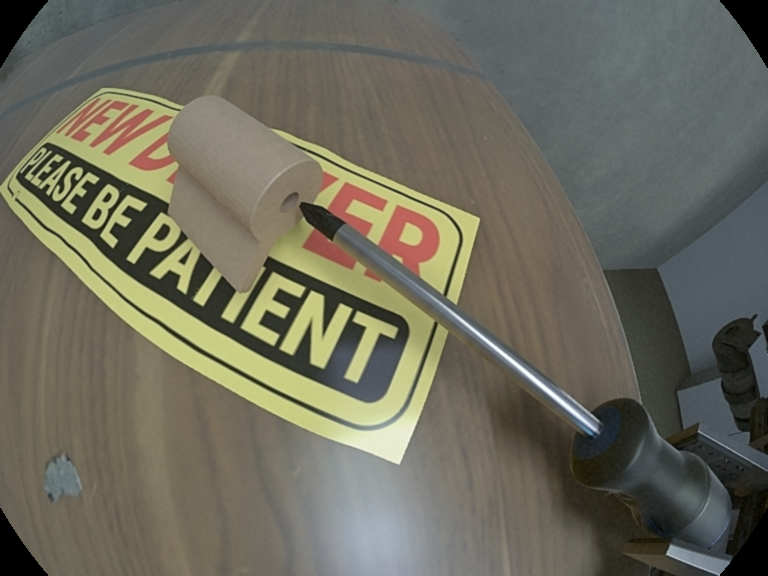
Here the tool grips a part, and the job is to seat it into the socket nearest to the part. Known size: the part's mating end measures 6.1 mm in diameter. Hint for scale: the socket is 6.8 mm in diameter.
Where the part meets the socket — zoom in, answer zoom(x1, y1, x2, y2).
zoom(270, 150, 380, 260)
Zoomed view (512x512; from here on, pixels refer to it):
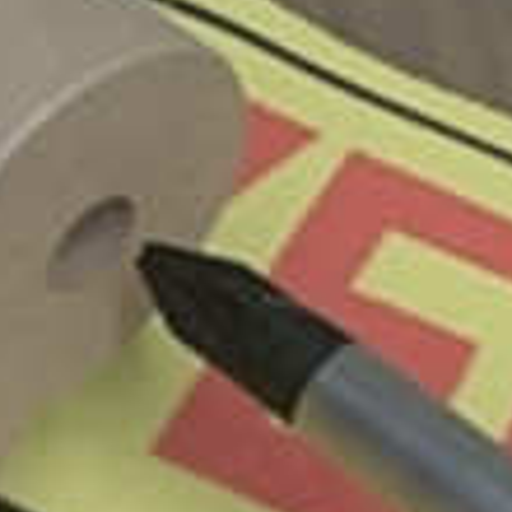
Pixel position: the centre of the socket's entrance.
(91, 245)
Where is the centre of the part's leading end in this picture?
(144, 251)
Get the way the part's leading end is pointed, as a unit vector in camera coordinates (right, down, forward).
[-0.79, -0.61, 0.13]
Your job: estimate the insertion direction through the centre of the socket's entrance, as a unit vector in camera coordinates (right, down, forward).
[-0.77, -0.64, 0.08]
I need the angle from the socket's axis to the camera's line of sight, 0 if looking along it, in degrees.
62
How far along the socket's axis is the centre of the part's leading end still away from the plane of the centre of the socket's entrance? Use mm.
3 mm
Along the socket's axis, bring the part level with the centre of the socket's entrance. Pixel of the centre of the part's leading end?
(114, 227)
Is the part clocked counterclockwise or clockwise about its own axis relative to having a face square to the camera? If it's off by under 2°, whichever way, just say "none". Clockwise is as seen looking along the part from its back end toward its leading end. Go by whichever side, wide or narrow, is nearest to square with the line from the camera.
counterclockwise
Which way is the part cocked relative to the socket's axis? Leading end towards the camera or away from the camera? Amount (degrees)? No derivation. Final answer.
3° away
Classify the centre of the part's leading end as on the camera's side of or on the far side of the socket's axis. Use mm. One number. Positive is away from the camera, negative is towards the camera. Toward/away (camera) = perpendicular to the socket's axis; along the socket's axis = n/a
1
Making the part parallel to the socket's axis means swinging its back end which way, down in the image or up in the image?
down
